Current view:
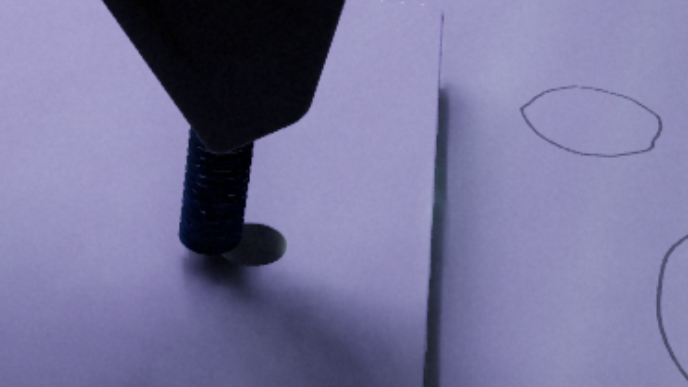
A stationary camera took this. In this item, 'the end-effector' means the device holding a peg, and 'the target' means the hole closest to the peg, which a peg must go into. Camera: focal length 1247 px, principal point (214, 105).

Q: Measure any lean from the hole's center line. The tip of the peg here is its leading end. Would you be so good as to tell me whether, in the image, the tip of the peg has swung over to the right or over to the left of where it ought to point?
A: It has swung 5° over to the left.
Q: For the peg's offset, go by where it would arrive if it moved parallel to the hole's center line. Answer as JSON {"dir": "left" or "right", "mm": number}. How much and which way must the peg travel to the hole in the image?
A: {"dir": "right", "mm": 5.4}
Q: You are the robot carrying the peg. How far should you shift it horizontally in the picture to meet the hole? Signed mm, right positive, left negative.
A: +5.4 mm
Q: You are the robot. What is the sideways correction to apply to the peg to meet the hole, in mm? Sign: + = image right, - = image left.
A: +5.4 mm
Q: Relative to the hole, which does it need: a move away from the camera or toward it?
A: away
